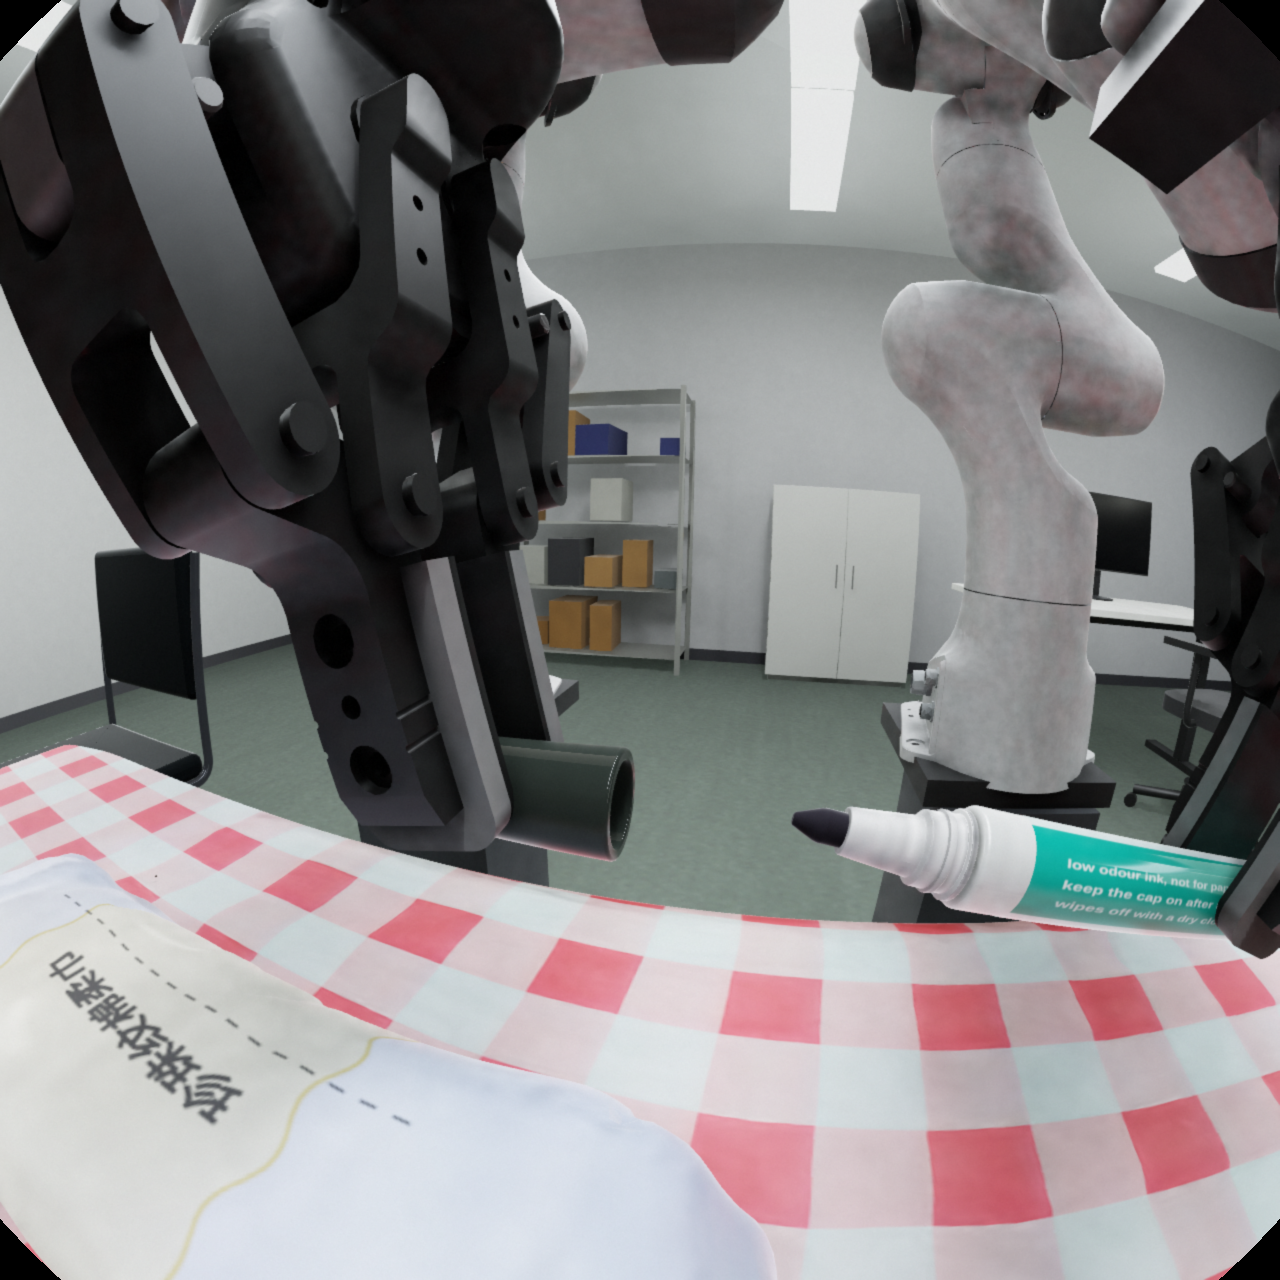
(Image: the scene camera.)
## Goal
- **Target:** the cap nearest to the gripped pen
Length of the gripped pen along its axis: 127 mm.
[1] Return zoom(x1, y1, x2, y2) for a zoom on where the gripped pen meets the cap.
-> zoom(520, 540, 1000, 1020)
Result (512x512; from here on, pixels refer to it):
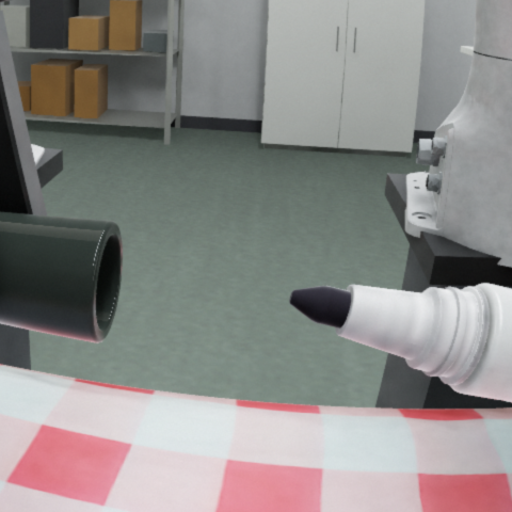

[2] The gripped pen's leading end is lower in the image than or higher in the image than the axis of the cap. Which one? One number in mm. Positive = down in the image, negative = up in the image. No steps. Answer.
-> -1

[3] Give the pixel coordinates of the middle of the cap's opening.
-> (108,282)

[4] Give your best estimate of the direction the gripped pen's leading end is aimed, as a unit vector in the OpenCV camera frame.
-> [-0.96, -0.26, 0.14]

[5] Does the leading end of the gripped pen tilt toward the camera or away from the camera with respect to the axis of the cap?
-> Toward

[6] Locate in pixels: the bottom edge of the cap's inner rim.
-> (102,329)

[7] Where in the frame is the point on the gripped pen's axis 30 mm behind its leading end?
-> (488,341)

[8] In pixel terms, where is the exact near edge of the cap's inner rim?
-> (97,281)

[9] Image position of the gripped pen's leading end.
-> (290,296)

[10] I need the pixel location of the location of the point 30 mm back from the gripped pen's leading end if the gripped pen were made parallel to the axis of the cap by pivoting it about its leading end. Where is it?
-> (504,305)

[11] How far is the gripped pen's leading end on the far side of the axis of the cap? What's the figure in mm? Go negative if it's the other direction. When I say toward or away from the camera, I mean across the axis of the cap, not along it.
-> 2

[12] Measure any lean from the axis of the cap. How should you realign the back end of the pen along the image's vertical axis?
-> Tilt it up

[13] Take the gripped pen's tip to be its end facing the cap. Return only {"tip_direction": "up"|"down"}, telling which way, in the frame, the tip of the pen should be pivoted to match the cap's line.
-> {"tip_direction": "down"}

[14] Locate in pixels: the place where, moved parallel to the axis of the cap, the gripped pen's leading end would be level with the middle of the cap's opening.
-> (112,278)

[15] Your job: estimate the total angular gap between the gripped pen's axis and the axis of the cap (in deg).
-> 12°
